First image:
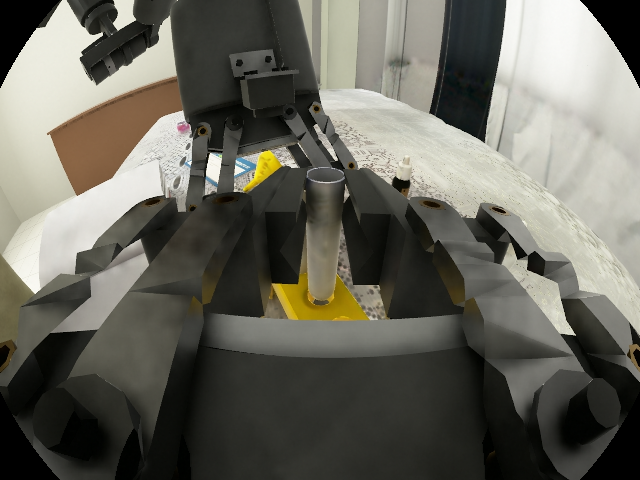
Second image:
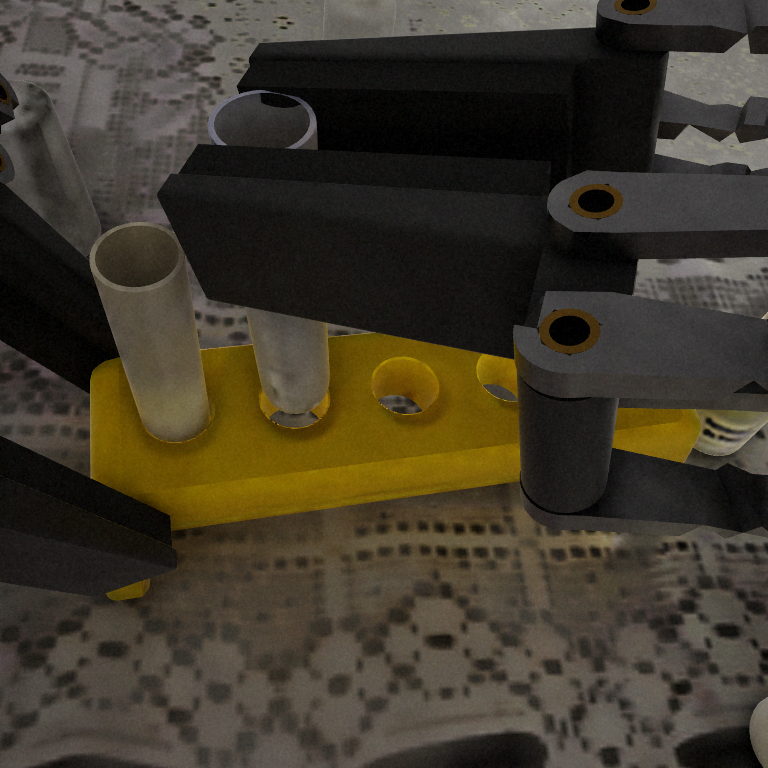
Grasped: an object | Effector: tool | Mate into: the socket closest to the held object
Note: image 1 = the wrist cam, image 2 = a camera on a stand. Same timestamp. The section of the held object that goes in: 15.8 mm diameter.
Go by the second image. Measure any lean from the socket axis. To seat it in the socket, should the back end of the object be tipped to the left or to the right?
right

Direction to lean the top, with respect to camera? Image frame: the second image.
Toward the camera.
